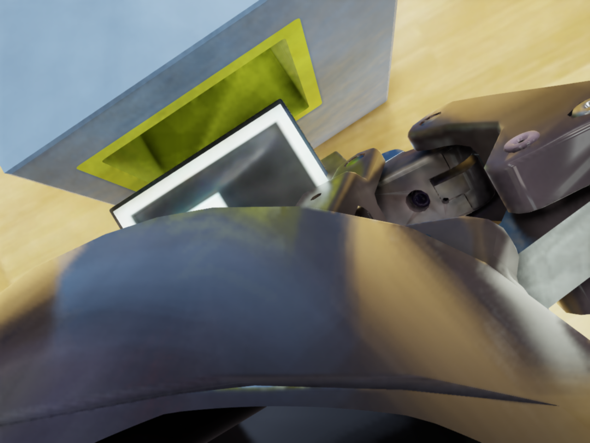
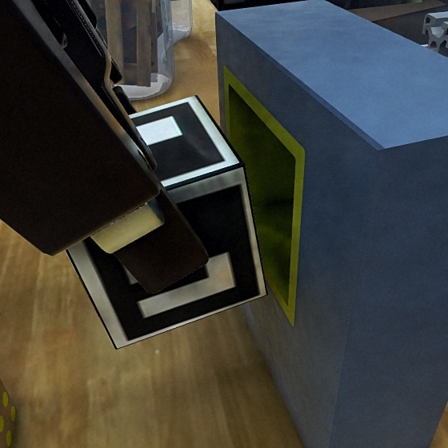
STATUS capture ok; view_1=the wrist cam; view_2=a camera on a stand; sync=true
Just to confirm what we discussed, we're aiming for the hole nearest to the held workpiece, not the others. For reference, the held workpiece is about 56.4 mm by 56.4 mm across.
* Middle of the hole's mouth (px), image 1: [221, 129]
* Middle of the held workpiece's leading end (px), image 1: [215, 162]
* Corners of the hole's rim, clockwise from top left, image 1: [100, 161], [285, 37], [309, 107], [176, 194]
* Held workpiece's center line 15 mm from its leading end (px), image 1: [240, 202]
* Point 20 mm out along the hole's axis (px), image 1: [254, 182]
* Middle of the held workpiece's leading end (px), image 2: [232, 191]
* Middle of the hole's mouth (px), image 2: [257, 191]
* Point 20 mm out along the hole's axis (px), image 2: [202, 203]
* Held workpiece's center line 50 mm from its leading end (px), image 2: [99, 235]
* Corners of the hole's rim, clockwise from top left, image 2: [228, 82], [295, 158], [287, 307], [233, 212]
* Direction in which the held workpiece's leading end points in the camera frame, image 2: [0.94, -0.31, 0.14]
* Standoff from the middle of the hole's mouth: 7 mm
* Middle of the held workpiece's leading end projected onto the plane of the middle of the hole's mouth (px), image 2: [249, 187]
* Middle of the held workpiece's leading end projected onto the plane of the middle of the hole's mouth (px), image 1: [204, 145]
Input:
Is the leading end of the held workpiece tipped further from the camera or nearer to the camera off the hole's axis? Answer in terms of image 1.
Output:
Nearer
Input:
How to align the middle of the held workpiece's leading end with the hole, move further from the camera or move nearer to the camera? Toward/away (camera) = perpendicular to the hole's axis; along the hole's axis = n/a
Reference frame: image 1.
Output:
Nearer
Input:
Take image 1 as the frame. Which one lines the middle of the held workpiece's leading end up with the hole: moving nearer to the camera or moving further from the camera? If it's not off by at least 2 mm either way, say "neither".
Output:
Nearer
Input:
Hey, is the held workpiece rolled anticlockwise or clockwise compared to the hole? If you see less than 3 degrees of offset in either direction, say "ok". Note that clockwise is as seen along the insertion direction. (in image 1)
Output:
ok
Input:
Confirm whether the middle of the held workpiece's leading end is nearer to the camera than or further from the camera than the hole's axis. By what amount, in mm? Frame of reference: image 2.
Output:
Further, 8 mm
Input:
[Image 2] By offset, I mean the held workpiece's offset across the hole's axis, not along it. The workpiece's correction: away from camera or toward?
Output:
Toward the camera.
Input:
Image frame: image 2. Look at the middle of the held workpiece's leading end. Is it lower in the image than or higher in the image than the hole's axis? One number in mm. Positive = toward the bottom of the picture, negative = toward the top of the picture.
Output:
-2
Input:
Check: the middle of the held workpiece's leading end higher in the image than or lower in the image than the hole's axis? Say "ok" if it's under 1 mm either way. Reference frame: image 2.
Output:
Higher
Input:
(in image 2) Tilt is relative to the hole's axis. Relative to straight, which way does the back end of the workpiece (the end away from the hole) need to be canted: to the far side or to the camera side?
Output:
Camera side
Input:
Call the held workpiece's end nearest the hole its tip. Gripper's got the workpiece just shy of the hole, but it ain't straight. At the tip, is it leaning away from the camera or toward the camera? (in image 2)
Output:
Toward
